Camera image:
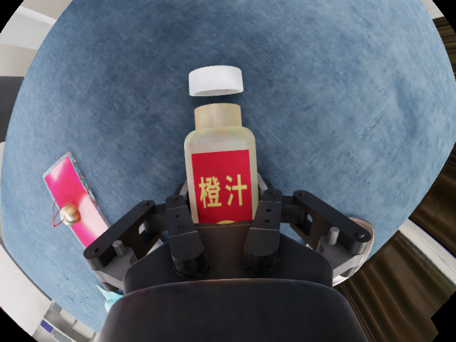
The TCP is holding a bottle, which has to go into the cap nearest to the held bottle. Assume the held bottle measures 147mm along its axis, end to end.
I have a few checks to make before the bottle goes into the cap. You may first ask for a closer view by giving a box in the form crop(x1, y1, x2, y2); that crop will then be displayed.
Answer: crop(120, 30, 320, 230)
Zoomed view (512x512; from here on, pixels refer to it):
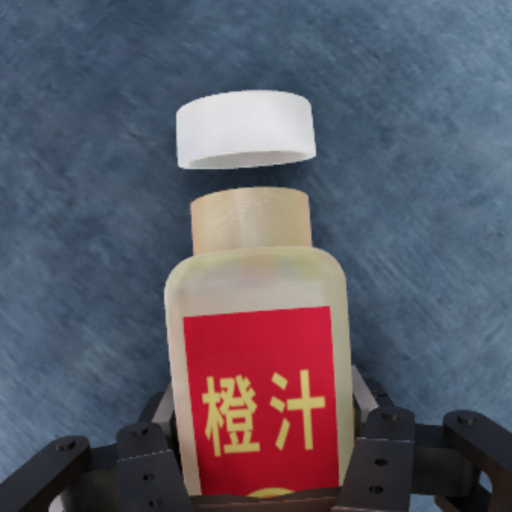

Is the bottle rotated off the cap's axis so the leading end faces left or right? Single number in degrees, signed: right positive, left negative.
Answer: 0.3
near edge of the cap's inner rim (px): (246,151)
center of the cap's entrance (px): (247,160)
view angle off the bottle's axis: 77.2 degrees

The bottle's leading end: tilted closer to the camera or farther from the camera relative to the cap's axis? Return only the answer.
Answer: farther

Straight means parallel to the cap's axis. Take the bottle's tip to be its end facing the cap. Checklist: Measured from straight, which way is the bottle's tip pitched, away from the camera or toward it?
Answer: The tip is pitched 11.0° away from the camera.
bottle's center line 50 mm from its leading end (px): (261,368)
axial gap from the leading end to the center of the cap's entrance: 12 mm
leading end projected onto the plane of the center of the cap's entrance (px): (246,162)

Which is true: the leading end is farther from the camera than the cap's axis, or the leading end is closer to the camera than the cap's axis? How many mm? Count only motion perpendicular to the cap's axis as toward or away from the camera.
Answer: Unclear from this view: somewhere between 1 mm farther and 17 mm farther. A closer look or another angle would help.
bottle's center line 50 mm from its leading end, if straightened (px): (262,361)
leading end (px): (249,201)
